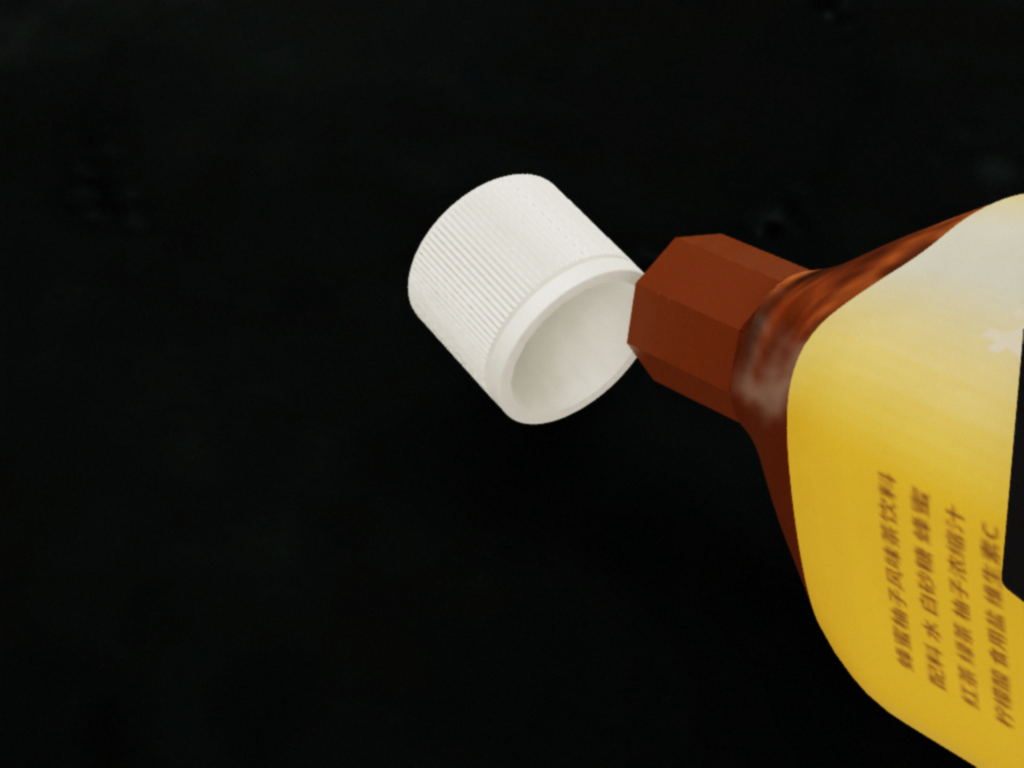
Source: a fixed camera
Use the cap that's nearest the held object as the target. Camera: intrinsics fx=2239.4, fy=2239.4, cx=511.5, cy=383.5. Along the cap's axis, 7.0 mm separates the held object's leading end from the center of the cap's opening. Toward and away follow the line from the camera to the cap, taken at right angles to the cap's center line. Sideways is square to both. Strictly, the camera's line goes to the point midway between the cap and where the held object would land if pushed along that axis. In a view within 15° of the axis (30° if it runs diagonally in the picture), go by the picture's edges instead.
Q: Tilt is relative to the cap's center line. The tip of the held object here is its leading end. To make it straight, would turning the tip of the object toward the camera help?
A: Yes
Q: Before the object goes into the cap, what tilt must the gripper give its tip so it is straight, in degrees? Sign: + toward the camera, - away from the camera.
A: +15°
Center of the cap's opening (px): [579, 348]
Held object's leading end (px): [687, 306]
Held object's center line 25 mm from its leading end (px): [807, 361]
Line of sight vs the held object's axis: 47°
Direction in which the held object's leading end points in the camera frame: [-0.61, -0.32, 0.72]
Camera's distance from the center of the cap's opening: 33.1 cm
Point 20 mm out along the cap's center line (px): [662, 434]
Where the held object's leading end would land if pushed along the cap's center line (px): [657, 278]
